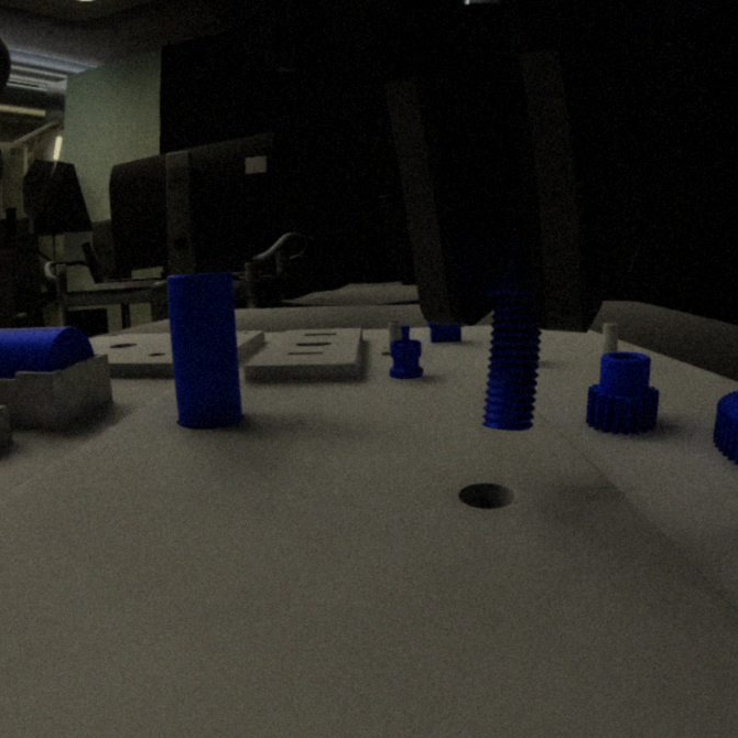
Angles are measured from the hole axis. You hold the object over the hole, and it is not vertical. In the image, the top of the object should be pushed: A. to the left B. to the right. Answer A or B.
A
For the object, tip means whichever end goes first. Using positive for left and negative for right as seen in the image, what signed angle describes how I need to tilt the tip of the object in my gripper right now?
-4°
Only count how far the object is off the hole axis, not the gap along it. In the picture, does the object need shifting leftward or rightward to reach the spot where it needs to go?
It needs shifting leftward.
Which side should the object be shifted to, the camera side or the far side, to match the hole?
The camera side, 2 mm.
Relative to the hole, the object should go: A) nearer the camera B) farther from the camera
A
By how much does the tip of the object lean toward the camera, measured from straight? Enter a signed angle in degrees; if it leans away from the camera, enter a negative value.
10°
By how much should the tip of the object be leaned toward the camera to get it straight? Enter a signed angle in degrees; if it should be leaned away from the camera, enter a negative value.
-10°
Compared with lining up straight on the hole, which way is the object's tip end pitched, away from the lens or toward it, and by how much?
Toward the lens, 10°
